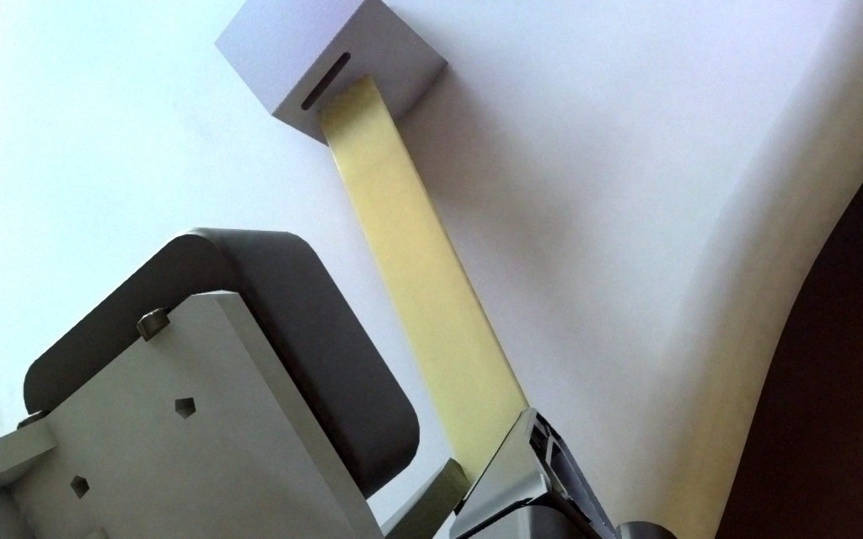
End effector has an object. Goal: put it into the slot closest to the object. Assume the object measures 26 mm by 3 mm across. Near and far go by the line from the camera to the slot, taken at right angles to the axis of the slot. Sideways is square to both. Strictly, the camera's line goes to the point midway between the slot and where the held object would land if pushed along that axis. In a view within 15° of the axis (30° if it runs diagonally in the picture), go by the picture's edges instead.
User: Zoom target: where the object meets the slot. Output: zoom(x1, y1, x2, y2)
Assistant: zoom(250, 30, 530, 310)
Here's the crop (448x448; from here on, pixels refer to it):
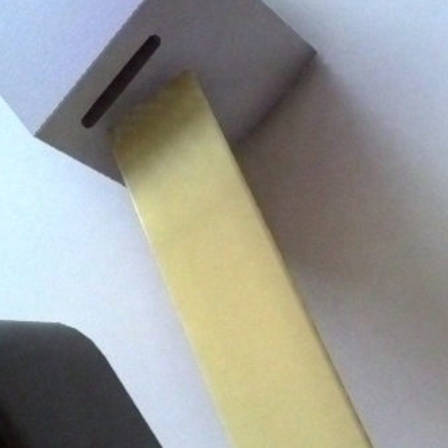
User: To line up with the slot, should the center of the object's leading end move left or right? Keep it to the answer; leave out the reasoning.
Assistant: left
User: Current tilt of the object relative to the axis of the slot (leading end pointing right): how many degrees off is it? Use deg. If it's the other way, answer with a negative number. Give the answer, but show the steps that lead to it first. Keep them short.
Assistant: Leading end at (148, 102)
50 mm back along its center line: (216, 257)
If it were straight, that would be at (264, 231)
The difference has a component of 52.6 px left
At about 4.62 px/mm, that's 52.6 / 4.62 = 11.4 mm
Its tail end leans asin(11.4 / 50) = 13° that way, so its leading end points right
Answer: 13
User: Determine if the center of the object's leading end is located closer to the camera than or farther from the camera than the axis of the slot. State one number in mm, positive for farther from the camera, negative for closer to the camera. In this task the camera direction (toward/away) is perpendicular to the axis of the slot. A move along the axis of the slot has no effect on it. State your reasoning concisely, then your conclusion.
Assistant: Leading end at (148, 102), slot at (120, 82)
Gap along the axis ≈ 4.9 mm
Pushed straight in, it lands at (138, 91)
Its miss has a component of 18.7 px farther from the camera
Scale that way ≈ 3.06 px/mm
Offset = 18.7 / 3.06 = 6.1 mm
Answer: 6.1
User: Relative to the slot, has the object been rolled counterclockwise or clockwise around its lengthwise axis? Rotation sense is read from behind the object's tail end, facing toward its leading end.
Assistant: clockwise
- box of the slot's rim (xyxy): [81, 34, 160, 128]
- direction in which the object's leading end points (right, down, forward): [-0.36, -0.79, 0.50]
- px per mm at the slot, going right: 4.3
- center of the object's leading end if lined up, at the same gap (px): (131, 93)
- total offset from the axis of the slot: 6.3 mm
